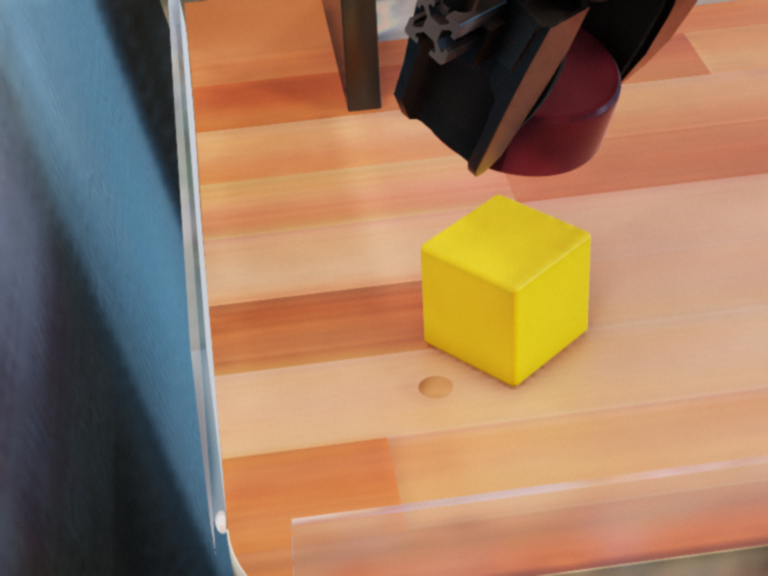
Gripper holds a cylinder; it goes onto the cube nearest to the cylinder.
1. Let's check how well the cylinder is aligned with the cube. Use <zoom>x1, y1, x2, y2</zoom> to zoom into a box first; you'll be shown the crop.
<zoom>350, 0, 750, 400</zoom>
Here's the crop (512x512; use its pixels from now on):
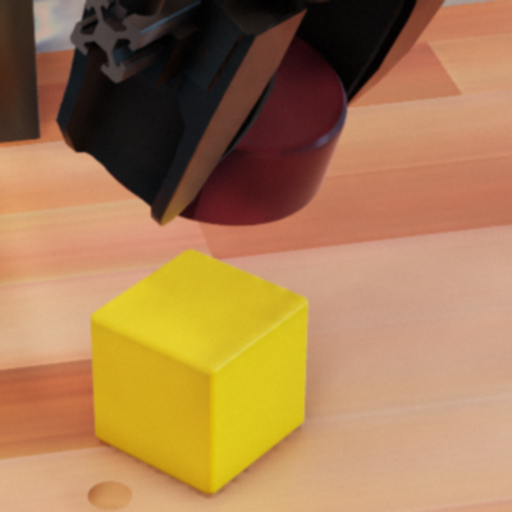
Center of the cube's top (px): [198, 305]
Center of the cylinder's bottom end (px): [204, 150]
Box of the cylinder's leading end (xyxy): [86, 76, 320, 231]
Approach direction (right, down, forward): [0.05, 0.81, 0.58]
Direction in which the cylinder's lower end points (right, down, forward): [-0.19, 0.70, 0.69]
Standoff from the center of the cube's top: 33 mm
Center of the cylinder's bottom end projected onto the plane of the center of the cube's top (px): [204, 310]

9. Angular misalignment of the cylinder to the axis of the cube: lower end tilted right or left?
Left

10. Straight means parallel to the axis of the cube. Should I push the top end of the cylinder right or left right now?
Left

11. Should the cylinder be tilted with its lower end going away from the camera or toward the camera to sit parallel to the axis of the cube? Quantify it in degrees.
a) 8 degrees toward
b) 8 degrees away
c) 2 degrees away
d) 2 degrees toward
a

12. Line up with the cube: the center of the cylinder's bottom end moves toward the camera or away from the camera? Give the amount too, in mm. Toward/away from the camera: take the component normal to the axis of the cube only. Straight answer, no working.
Away, 2 mm

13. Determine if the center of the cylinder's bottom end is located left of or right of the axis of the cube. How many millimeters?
Right, 1 mm

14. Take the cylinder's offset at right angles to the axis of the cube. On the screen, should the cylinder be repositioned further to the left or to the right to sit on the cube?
It should be repositioned further to the left.
